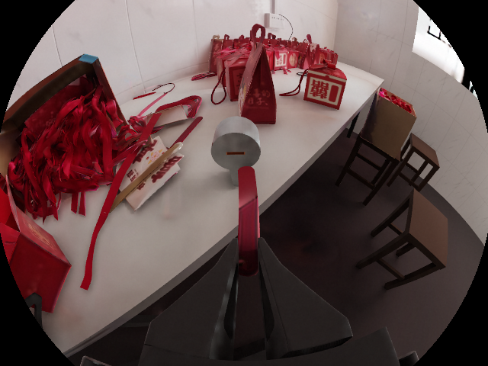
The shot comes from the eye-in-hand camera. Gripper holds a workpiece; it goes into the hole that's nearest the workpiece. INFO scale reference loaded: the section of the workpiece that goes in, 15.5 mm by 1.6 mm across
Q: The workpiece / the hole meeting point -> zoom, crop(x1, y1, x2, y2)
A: crop(190, 130, 290, 230)
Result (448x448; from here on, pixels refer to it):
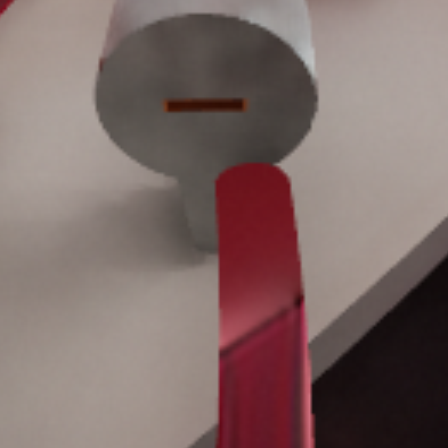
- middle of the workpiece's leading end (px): [253, 165]
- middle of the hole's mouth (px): [205, 105]
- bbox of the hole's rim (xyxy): [166, 99, 243, 111]
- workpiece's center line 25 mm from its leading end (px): [255, 259]
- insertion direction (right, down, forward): [0.00, -0.76, 0.65]
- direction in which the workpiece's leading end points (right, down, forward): [0.00, -0.77, 0.64]
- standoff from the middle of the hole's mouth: 18.4 mm
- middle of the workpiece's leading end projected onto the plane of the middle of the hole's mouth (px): [253, 108]
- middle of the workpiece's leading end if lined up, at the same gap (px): [201, 161]
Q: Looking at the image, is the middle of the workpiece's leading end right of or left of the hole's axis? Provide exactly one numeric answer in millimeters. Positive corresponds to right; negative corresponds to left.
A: 10.7
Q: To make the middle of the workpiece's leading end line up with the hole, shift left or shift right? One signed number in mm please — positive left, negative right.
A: 10.7
